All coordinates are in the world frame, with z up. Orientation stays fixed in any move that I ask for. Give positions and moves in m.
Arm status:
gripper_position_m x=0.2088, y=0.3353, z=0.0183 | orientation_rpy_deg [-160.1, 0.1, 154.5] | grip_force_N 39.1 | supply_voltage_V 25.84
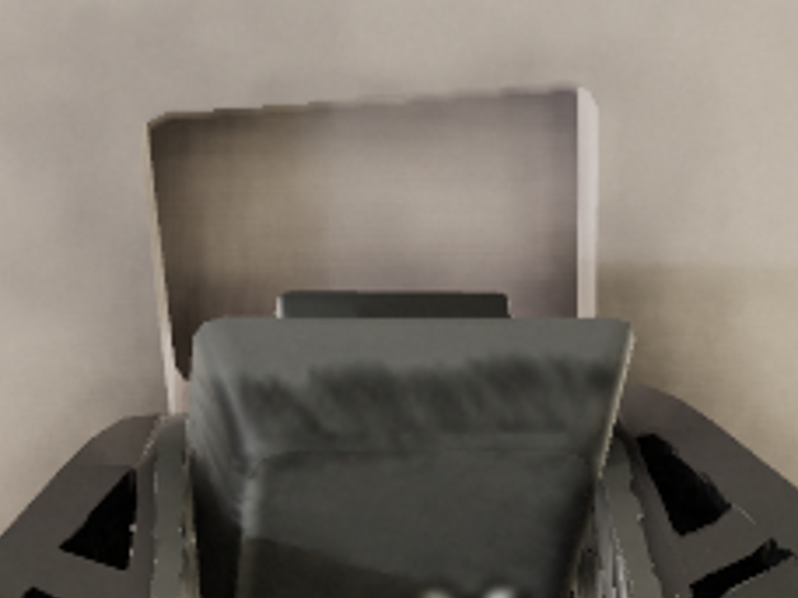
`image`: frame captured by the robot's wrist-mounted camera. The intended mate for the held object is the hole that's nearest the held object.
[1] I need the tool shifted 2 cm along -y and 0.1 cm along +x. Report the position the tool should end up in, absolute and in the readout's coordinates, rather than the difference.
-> x=0.2098, y=0.3153, z=0.0183

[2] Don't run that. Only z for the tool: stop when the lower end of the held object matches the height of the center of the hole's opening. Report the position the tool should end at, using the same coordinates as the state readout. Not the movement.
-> x=0.2088, y=0.3353, z=0.0146
